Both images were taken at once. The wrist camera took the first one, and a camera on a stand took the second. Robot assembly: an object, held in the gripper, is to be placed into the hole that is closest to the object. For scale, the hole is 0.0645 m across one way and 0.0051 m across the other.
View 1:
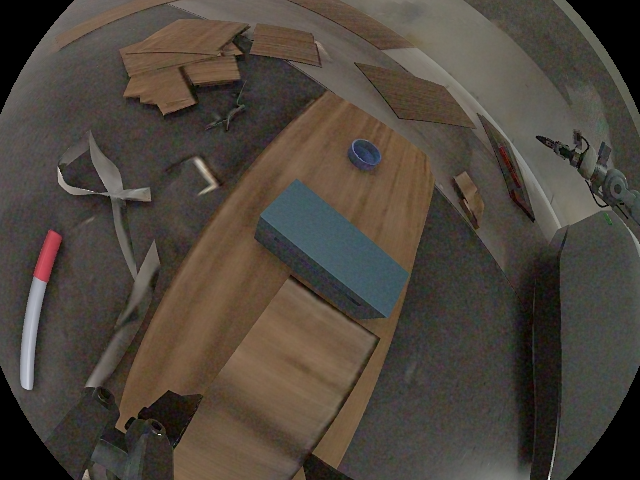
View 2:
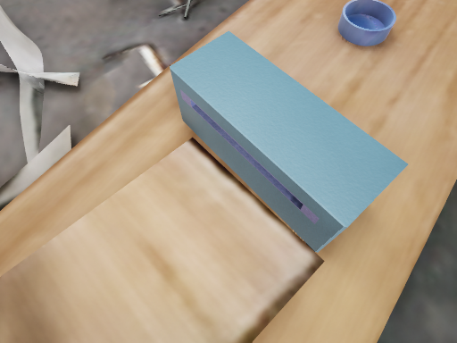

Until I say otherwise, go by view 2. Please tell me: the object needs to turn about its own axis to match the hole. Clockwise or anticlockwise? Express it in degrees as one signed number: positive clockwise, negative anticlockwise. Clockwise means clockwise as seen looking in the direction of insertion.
2.7

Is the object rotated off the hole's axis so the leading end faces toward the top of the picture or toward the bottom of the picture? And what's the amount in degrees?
Up, 0.6°

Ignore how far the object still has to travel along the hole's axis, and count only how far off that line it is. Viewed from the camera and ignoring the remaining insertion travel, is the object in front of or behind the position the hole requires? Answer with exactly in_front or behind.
in_front

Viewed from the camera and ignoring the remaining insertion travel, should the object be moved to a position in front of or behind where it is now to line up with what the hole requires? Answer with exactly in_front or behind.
behind

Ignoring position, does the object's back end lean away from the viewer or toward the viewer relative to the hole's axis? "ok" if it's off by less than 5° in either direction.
ok
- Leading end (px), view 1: [337, 309]
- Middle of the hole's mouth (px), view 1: [318, 273]
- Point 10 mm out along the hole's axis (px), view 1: [308, 287]
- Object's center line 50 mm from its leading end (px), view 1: [285, 388]
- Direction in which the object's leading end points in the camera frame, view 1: [0.52, -0.71, 0.48]
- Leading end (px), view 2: [250, 193]
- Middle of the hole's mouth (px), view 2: [240, 150]
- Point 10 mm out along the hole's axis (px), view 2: [222, 164]
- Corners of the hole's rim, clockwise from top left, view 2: [190, 99], [303, 204], [300, 209], [191, 107]
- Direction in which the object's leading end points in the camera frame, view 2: [0.74, -0.60, 0.32]
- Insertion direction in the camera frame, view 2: [0.75, -0.59, 0.30]
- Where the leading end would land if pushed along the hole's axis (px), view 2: [276, 171]
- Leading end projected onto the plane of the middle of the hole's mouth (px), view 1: [348, 290]

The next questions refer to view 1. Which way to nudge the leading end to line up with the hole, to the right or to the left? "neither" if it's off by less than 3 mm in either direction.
Left
